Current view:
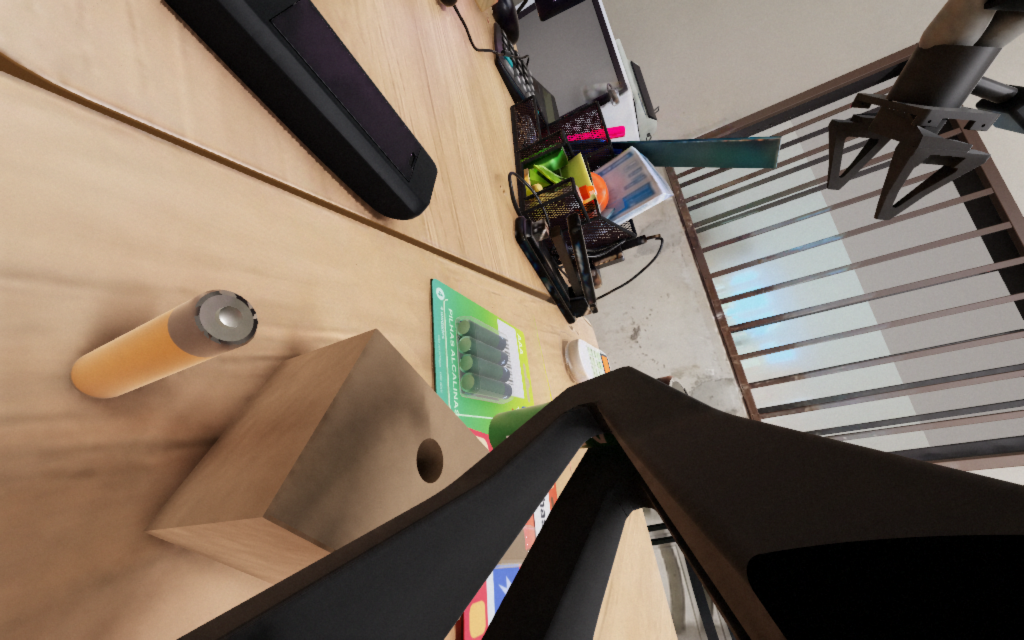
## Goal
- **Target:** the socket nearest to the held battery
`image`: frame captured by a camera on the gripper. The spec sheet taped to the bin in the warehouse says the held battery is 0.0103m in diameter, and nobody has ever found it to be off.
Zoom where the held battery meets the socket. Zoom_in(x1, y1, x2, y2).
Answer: zoom_in(330, 350, 550, 570)
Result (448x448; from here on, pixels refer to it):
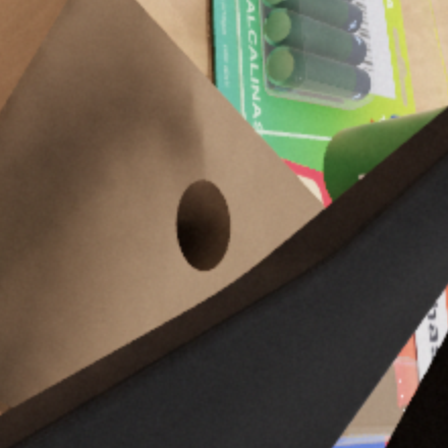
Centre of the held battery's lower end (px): [351, 172]
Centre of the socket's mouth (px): [204, 224]
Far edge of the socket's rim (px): [230, 219]
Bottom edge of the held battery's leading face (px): [357, 217]
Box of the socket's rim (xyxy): [176, 180, 230, 271]
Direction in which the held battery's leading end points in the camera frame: [-0.72, 0.31, 0.62]
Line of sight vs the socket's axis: 52°
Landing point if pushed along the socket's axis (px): [177, 203]
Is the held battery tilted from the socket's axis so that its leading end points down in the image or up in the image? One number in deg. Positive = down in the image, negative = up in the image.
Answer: -1
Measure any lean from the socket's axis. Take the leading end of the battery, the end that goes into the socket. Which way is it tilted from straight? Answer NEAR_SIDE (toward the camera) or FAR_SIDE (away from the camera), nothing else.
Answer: FAR_SIDE
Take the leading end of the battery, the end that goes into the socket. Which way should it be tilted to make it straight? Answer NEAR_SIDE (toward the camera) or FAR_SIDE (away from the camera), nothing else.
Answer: NEAR_SIDE
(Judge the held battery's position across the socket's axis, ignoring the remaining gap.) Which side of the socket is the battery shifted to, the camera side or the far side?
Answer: The camera side, 5.3 mm.
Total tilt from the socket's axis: 18°
